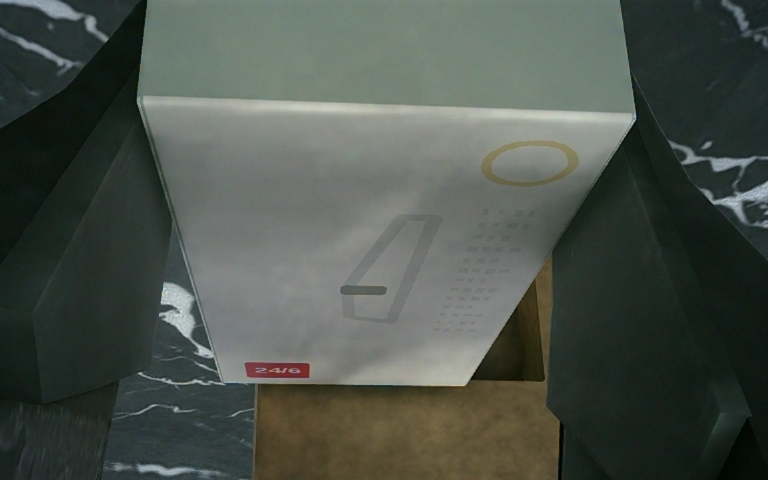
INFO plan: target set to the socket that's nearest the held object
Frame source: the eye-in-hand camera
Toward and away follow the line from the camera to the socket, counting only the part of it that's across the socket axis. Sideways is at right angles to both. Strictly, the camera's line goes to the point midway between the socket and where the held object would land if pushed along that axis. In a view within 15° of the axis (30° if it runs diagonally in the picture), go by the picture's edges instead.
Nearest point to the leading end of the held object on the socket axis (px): (427, 299)
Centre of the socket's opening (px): (425, 303)

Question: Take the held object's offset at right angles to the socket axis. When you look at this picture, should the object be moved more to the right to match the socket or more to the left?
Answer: right
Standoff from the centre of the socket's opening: 2.6 mm

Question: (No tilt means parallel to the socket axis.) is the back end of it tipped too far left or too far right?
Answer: left

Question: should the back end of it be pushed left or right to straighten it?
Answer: right

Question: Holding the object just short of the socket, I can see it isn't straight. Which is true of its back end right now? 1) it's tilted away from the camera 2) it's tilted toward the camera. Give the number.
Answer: 2
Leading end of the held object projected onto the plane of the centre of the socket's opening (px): (343, 312)

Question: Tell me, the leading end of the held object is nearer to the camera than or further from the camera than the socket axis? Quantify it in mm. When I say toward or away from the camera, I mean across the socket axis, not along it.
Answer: Nearer, 9.8 mm

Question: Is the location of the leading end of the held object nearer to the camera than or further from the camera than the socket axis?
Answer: Nearer
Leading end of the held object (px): (345, 308)
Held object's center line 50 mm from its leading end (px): (357, 211)

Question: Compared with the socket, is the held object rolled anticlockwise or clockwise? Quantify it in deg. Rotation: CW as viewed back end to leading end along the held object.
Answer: 0°
